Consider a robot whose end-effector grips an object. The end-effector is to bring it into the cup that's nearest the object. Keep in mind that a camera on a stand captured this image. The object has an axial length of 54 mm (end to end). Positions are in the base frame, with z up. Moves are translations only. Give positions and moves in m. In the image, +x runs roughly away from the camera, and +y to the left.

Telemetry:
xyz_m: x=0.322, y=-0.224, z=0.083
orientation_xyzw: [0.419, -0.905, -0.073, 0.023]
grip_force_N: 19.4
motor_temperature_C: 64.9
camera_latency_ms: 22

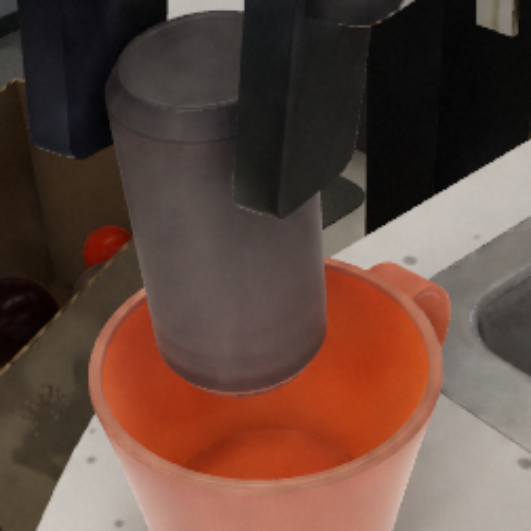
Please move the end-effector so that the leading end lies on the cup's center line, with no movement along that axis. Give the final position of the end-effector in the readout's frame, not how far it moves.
x=0.321, y=-0.227, z=0.083
